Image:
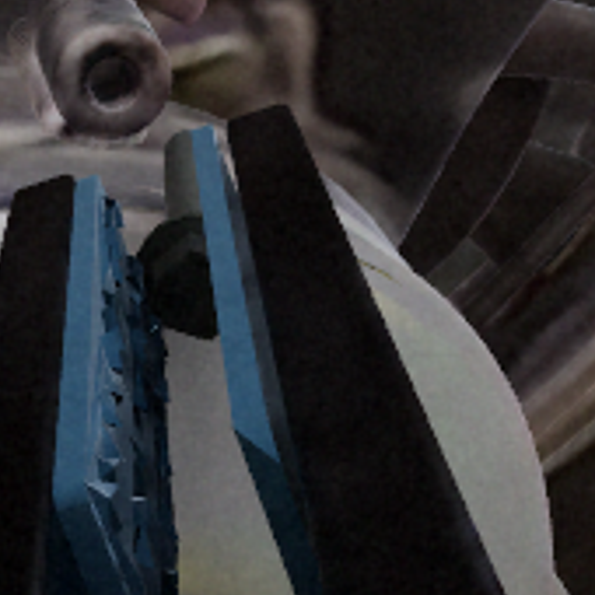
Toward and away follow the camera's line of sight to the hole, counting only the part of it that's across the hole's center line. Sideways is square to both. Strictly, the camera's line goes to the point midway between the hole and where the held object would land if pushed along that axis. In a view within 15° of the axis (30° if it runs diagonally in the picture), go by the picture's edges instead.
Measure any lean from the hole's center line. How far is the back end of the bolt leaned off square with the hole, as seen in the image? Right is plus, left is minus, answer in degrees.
-8°
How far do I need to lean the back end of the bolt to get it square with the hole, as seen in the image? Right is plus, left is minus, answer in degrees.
8°
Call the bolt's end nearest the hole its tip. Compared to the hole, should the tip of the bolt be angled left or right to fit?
Left.
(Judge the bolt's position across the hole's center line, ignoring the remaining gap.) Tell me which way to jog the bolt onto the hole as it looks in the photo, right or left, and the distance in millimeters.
Left, 4.4 millimeters
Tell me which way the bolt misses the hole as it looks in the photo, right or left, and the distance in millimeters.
Right, 4.4 millimeters
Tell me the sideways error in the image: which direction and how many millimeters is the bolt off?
Right, 4.4 mm
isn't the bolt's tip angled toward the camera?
no
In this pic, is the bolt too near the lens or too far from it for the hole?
Too far
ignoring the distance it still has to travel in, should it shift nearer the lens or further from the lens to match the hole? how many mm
nearer the lens, 7.3 mm
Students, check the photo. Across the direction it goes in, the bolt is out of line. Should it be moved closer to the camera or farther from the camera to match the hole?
Closer
